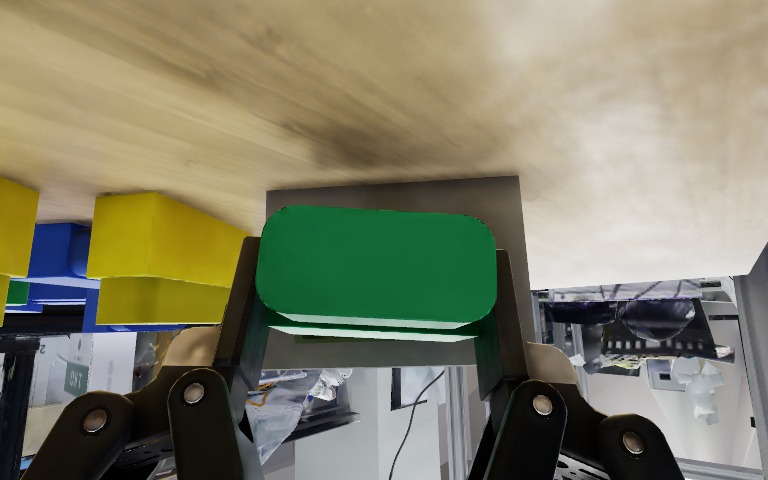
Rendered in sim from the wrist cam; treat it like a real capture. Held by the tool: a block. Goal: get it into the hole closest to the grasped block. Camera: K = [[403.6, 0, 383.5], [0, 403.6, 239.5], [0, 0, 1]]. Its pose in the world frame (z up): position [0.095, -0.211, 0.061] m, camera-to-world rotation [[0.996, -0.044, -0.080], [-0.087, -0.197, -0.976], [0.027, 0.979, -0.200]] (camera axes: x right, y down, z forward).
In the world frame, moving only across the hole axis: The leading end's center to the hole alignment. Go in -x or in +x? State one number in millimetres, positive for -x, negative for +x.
+1
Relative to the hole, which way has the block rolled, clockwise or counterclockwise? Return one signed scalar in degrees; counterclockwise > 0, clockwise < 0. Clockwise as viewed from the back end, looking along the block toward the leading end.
-4
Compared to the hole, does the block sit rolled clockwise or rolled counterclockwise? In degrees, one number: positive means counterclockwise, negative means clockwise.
-4
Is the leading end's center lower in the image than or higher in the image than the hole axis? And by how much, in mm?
0 mm
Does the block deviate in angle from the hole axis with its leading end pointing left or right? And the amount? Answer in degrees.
Left, 8°
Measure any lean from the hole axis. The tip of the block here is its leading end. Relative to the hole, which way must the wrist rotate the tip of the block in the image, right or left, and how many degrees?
Right, 8 degrees
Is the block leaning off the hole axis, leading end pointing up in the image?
No
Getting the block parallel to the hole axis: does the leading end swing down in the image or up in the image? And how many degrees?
Up, 5°
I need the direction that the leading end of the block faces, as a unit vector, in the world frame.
[-0.13, -0.99, 0.09]
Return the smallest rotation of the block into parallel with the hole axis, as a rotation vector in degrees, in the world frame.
[5, 0, 8]
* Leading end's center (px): (374, 296)
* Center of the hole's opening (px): (376, 298)
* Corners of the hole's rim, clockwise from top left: (302, 264), (450, 257), (455, 335), (302, 339)
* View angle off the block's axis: 9°
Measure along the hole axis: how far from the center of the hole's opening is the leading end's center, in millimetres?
Hard to tell from nearly end-on: probably 0 to 19 mm. A side view would help.
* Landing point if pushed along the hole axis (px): (377, 298)
